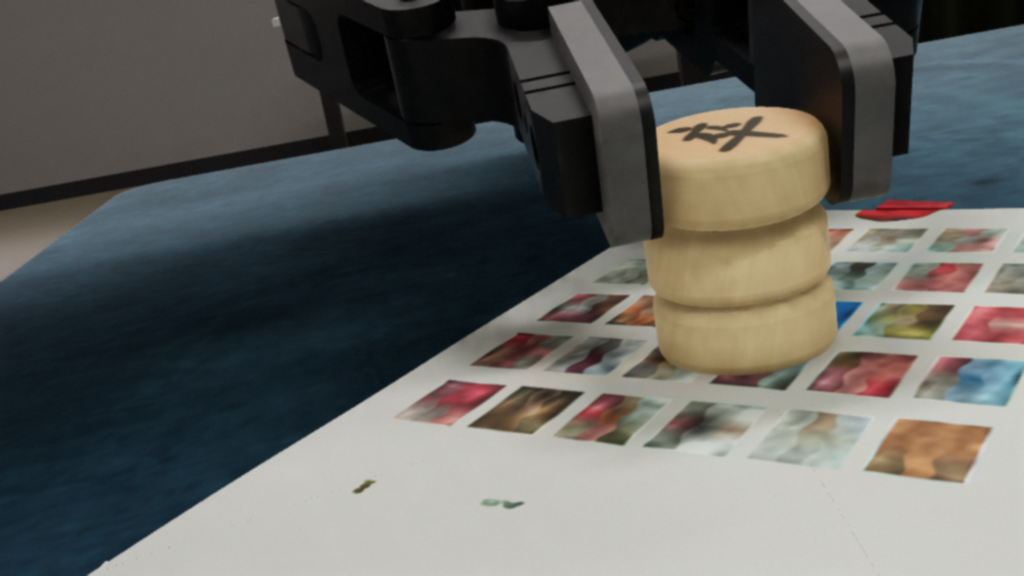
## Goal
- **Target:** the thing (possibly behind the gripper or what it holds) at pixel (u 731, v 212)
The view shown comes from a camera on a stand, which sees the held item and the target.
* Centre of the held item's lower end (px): (734, 200)
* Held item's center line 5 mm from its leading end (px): (730, 165)
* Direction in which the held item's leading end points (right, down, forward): [0.17, 0.91, 0.38]
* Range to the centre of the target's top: 15.7 cm
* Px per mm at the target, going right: 7.3
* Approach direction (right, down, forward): [0.17, 0.94, 0.29]
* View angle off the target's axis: 75°
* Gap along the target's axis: 2.7 mm
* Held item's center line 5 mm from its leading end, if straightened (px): (730, 164)
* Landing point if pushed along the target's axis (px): (736, 219)

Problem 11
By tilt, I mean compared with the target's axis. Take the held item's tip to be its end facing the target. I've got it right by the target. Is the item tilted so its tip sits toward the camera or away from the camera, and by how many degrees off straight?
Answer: Tip away from the camera, 6°

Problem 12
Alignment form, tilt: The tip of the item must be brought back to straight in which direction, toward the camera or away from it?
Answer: The tip must be brought back 6° toward the camera.

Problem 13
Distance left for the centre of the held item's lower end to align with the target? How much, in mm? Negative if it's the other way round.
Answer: 0.5

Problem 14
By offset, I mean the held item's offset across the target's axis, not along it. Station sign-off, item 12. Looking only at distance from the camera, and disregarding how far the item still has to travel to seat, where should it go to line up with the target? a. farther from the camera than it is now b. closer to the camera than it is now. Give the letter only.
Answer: a

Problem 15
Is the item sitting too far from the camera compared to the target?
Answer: No

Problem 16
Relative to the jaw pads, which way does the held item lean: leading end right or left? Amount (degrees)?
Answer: 0°
